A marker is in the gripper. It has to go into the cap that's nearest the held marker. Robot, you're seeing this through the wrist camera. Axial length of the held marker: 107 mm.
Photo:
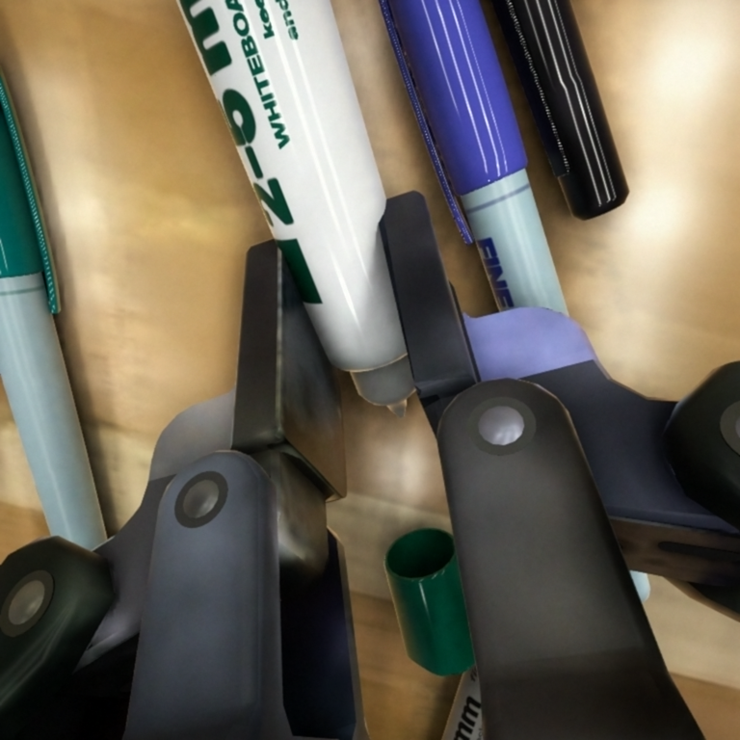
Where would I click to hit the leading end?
[401, 415]

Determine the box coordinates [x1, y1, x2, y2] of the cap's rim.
[387, 529, 455, 578]

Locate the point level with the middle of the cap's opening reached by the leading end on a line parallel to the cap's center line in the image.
[439, 541]

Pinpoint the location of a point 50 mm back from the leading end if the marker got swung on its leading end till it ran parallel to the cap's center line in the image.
[316, 134]

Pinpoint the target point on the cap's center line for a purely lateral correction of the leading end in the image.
[380, 426]

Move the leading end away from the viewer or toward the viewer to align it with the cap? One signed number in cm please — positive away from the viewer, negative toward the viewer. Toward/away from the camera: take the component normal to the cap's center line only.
-0.16

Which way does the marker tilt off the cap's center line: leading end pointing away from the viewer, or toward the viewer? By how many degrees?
away, 12 degrees

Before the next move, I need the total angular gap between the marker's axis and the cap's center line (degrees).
12 degrees
